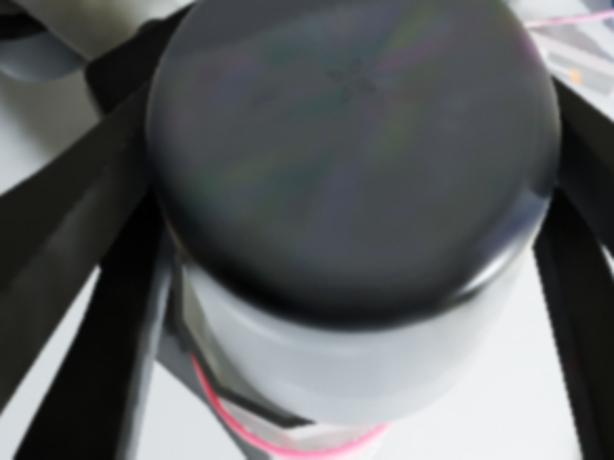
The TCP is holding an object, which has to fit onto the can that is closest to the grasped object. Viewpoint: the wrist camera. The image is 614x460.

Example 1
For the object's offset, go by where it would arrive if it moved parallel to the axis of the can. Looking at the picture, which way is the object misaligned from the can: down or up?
Up
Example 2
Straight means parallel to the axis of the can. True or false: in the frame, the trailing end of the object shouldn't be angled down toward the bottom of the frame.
False
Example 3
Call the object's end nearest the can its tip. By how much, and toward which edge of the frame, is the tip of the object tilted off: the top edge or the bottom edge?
5° toward the bottom edge
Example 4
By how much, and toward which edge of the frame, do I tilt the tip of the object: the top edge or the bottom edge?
5° toward the top edge
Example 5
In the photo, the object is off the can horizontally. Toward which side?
The right side
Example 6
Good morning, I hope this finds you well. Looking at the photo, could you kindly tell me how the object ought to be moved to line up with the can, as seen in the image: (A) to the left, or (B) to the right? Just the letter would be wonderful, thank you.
A
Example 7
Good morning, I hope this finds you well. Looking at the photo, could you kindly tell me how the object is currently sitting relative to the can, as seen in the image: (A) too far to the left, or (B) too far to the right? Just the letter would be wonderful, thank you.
B
